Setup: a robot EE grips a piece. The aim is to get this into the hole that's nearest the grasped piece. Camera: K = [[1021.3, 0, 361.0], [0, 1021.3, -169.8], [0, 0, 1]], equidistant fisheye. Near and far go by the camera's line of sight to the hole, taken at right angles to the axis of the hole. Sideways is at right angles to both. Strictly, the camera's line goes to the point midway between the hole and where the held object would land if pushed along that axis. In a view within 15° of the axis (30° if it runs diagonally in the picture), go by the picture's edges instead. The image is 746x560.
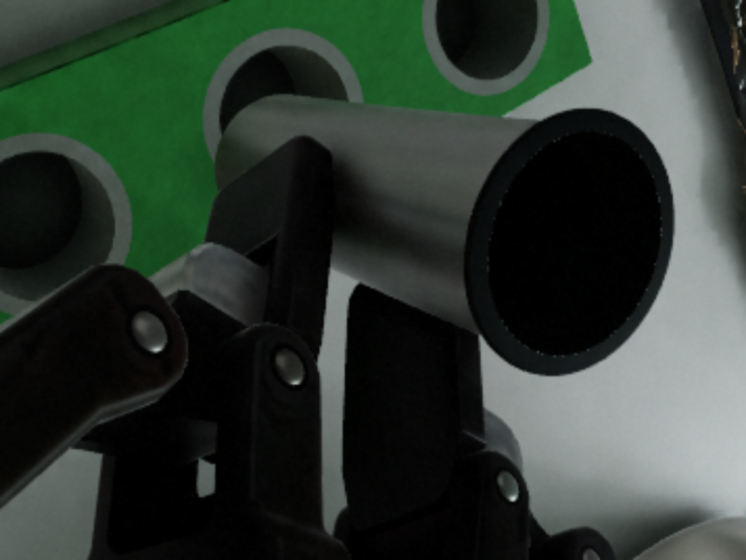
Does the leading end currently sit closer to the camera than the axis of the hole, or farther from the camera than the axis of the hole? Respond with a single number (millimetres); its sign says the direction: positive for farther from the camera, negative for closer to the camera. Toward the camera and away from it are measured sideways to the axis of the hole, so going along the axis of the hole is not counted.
-15

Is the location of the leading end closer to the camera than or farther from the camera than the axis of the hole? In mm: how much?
Closer, 15 mm

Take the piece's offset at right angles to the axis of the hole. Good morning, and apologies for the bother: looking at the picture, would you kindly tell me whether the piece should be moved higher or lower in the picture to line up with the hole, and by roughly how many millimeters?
Higher, by 10 mm

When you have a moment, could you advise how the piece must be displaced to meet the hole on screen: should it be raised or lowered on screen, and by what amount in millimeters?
Raised, 10 mm

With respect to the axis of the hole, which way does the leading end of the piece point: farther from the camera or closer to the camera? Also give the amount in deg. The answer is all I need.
0 degrees

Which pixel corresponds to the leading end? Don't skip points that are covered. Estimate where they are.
[280, 165]

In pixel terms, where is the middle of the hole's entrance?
[286, 116]

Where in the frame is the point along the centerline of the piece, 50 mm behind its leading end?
[431, 207]

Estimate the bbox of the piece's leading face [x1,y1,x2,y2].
[213, 94, 343, 234]

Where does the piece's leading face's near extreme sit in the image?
[215, 148]

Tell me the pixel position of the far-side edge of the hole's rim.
[347, 132]

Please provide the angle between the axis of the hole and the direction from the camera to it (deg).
26 degrees

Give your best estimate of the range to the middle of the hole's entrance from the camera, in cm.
22.8 cm

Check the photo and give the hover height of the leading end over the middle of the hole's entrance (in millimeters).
33 mm

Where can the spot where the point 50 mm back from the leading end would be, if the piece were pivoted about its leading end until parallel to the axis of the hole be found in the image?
[429, 209]

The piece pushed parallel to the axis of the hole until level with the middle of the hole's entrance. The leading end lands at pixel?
[214, 143]

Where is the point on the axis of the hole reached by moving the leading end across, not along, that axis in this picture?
[360, 131]

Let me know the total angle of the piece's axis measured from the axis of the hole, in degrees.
0 degrees
